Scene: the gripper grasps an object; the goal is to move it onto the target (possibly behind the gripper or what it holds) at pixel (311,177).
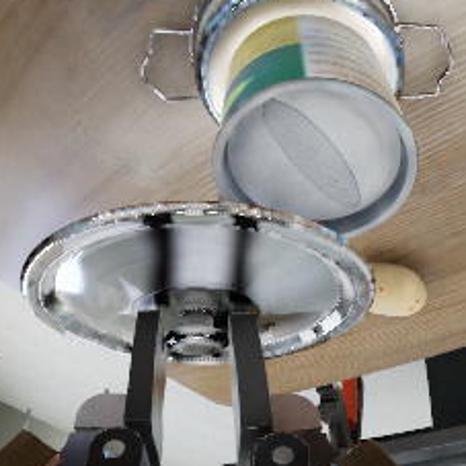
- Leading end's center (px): [198, 300]
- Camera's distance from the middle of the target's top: 14.9 cm
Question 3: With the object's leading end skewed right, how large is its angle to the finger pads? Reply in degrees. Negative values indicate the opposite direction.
0.2
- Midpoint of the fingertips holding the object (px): [197, 338]
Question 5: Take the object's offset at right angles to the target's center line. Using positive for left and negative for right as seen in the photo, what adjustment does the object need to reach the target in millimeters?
-32 mm
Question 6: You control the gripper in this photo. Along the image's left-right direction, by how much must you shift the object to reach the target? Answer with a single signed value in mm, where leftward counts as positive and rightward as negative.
-32 mm
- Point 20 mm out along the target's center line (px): [314, 221]
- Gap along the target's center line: 41 mm
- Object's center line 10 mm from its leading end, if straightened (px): [193, 330]
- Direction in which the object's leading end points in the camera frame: [0.03, -0.92, 0.39]
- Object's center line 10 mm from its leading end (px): [197, 333]
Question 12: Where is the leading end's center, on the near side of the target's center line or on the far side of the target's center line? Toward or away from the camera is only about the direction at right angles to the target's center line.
Far side
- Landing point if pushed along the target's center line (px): [212, 202]
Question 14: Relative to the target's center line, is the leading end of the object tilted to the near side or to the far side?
Near side
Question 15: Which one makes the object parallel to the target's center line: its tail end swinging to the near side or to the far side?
Near side
